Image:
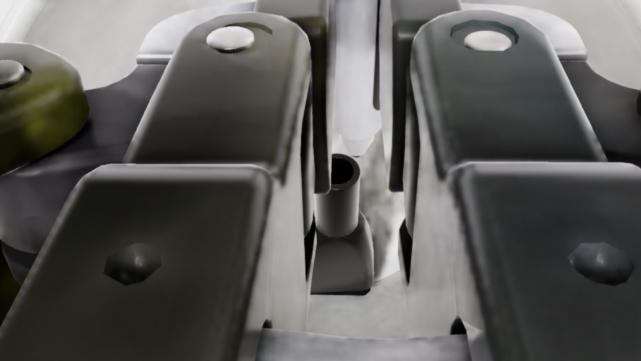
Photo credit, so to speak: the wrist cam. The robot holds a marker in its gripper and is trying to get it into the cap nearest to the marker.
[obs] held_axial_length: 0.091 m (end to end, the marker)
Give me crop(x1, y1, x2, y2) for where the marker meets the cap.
crop(240, 40, 450, 250)
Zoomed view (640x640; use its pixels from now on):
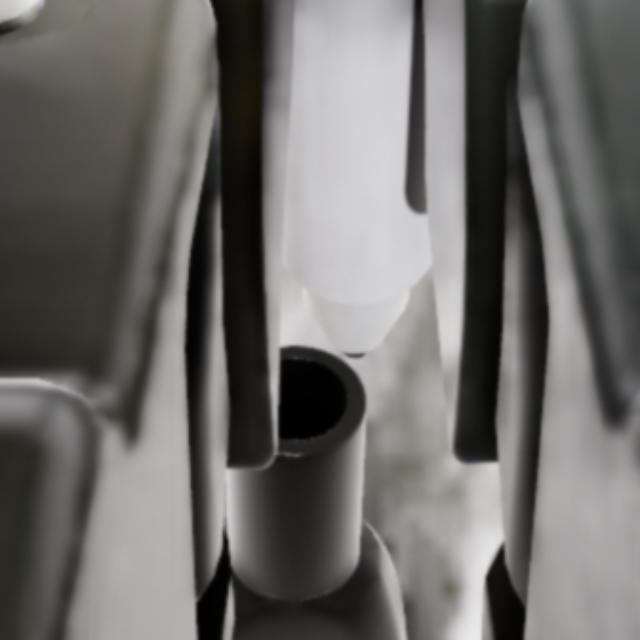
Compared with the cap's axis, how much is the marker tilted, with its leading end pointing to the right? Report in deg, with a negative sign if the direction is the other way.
+0.9
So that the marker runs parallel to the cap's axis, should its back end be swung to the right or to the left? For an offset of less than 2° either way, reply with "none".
none
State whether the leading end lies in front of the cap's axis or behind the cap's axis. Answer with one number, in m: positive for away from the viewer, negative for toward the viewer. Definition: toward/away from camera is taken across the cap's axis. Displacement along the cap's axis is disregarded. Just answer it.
-0.0030
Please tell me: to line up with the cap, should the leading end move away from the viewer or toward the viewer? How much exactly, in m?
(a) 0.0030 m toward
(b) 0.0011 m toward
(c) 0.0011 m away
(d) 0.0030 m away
d
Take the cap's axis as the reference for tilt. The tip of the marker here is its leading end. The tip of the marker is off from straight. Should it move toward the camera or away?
toward
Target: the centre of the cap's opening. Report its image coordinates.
(295, 398)
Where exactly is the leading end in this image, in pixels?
(354, 355)
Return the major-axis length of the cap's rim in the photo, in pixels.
105
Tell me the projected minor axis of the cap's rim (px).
81
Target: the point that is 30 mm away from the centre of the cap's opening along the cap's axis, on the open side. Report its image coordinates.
(298, 84)
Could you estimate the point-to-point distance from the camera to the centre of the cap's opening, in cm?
16.1 cm
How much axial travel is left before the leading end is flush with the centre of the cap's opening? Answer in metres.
0.0084 m
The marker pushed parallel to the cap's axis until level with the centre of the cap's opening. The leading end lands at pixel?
(351, 433)
